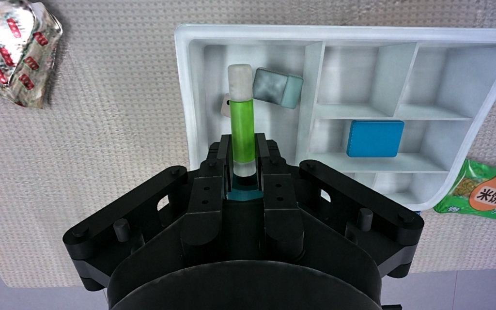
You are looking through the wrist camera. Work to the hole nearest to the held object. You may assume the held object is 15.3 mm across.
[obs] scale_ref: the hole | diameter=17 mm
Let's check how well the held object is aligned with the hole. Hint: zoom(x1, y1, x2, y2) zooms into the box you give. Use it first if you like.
zoom(170, 90, 290, 210)
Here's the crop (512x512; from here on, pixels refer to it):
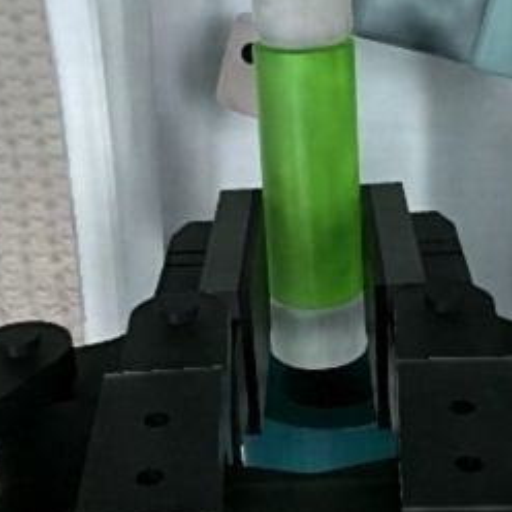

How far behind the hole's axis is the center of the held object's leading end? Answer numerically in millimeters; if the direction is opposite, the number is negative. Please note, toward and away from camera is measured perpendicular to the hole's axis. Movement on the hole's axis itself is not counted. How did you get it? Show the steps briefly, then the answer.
Leading end at [319, 347], hole at [332, 381]
Gap along the axis ≈ 4.1 mm
Pushed straight in, it lands at [320, 370]
Its miss has a component of 11.6 px away from the viewer
Scale that way ≈ 2.96 px/mm
Offset = 11.6 / 2.96 = 3.9 mm
Final answer: 3.9
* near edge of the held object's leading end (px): [320, 370]
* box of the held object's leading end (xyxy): [271, 326, 367, 370]
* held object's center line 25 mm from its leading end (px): [311, 202]
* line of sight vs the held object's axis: 63°
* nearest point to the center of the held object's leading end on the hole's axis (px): [331, 358]
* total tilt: 1°
